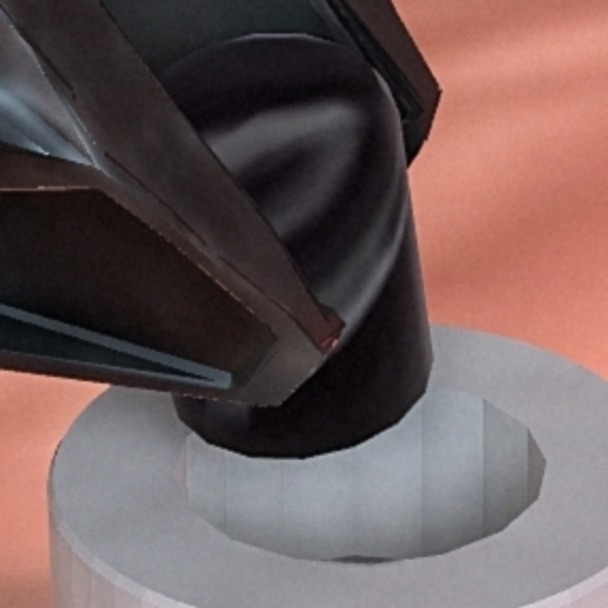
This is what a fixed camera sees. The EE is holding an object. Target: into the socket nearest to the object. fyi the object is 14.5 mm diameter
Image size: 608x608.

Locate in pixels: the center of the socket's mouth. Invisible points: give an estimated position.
(360,467)
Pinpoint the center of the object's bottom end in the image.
(301,373)
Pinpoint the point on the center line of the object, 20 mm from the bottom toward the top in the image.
(254,84)
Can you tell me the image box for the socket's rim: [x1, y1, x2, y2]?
[177, 377, 544, 562]
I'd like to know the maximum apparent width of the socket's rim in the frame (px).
367 px
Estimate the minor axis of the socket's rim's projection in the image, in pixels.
185 px
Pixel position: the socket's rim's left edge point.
(173,469)
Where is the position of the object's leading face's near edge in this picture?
(304,459)
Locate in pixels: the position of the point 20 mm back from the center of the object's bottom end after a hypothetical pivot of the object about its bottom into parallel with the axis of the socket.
(296,48)
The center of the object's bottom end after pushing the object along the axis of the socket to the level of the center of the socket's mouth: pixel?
(302,459)
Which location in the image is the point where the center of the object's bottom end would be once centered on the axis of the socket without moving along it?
(359,381)
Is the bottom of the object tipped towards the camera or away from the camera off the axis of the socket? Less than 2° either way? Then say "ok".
away
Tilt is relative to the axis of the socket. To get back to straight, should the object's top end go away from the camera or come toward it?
Away
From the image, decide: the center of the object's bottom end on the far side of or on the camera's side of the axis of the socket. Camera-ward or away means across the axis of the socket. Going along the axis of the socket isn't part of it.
far side
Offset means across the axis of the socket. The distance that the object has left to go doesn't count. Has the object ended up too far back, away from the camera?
Yes
